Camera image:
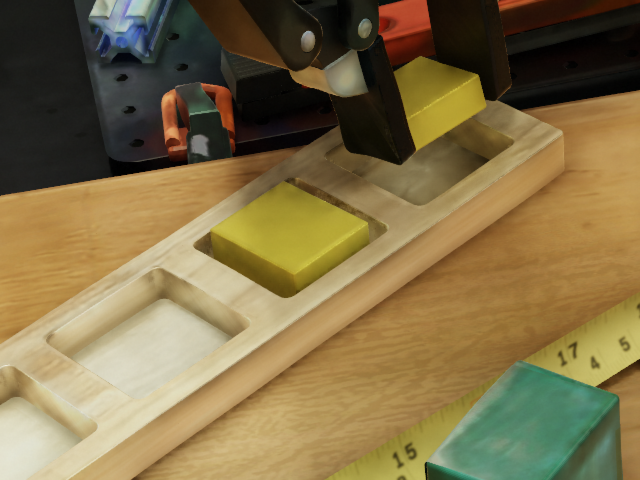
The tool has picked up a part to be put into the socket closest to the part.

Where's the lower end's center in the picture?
(415, 123)
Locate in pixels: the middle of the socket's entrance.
(419, 149)
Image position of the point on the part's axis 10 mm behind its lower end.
(407, 91)
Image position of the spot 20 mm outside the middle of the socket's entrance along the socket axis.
(414, 89)
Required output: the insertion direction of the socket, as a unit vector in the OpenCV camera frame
[0.10, 0.80, 0.60]
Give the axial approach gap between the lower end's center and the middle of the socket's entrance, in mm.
8.8 mm
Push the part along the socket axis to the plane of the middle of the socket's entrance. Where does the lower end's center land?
(418, 149)
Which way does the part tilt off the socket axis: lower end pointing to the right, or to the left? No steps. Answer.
Right
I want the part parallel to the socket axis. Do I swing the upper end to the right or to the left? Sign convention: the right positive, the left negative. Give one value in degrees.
9
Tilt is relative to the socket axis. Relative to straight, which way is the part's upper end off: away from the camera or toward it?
Its upper end is off away from the camera.
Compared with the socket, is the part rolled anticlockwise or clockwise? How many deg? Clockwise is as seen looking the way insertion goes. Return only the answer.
Clockwise, 5°
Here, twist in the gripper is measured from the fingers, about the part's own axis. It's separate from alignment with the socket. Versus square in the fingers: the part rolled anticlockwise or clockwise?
Clockwise
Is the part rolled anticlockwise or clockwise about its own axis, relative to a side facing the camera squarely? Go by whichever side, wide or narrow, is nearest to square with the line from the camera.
Anticlockwise
